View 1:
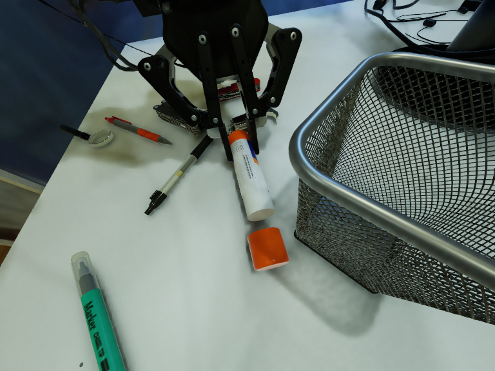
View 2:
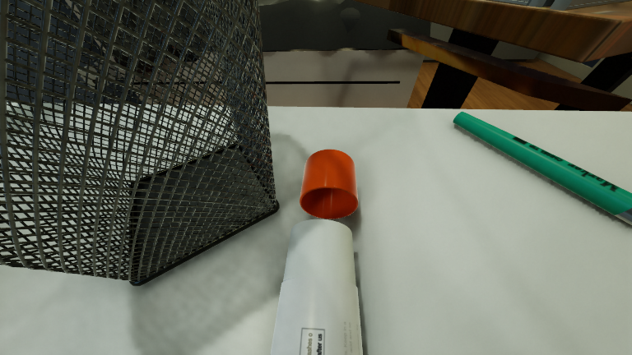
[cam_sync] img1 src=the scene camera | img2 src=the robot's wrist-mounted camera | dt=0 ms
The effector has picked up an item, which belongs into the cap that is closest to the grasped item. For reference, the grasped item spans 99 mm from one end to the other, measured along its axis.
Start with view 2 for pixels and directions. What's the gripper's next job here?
Shift the item 2.6 mm right and 1.7 mm farther from the camera. Then push it straight in.
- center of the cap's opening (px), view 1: (263,233)
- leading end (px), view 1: (261,215)
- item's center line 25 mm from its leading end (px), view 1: (254,191)
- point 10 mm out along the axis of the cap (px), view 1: (260,222)
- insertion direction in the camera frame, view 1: [0.21, 0.81, -0.54]
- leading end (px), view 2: (321,234)
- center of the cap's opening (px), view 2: (328,204)
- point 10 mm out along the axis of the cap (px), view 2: (327,224)
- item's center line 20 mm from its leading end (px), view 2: (319,290)
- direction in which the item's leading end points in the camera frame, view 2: [0.06, -0.74, 0.67]
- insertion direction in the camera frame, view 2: [0.07, -0.75, 0.65]
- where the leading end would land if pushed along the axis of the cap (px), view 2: (323,202)
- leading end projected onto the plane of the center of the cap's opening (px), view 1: (266,232)

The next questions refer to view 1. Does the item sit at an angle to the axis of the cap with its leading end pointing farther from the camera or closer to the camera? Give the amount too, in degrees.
1 deg farther

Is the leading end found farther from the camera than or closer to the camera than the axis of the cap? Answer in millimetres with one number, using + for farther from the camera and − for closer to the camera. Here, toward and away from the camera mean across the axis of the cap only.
-1.6

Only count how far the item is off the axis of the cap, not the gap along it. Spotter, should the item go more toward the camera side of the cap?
No
